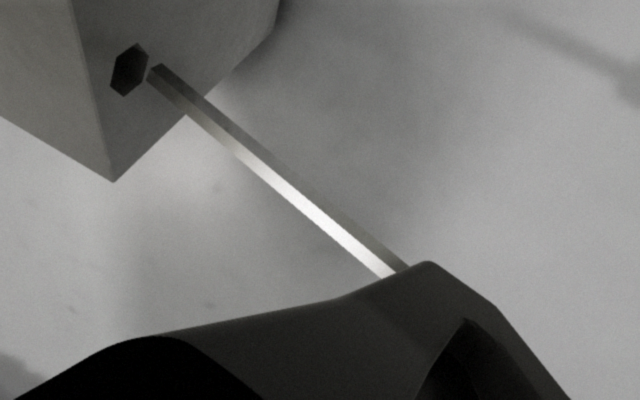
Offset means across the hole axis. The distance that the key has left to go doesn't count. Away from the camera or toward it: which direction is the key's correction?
Toward the camera.
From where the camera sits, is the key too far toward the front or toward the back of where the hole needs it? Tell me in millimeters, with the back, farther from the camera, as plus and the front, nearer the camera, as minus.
+2.3 mm
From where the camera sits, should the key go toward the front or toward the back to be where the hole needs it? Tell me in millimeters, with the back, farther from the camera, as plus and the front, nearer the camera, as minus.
-2.3 mm
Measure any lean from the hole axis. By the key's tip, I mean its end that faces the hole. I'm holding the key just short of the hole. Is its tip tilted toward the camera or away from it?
Away from the camera.
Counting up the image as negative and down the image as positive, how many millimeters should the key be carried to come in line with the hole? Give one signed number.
+1.9 mm
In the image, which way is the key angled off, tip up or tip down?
Tip up
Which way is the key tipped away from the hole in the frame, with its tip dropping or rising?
rising
